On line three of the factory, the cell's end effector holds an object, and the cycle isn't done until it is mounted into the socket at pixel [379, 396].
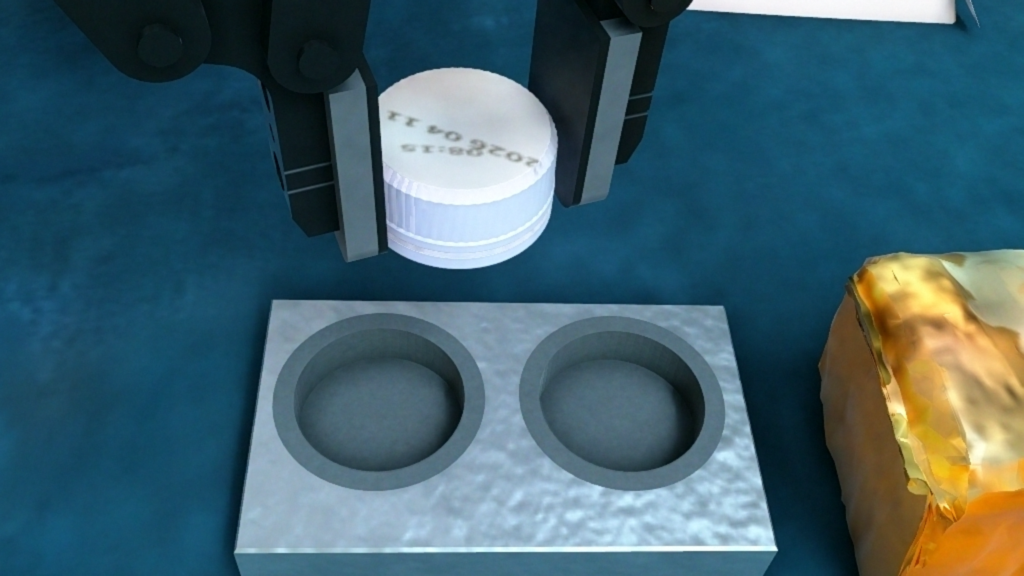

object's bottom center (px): [457, 198]
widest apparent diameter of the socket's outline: 171 px
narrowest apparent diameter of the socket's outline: 142 px
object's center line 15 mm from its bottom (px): [459, 133]
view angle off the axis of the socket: 34°
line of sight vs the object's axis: 45°
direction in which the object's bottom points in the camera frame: [-0.06, 0.64, 0.77]
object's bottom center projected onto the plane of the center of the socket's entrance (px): [452, 347]
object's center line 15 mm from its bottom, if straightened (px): [459, 133]
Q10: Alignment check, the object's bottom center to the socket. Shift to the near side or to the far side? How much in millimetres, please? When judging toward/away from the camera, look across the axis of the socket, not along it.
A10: near side, 12 mm
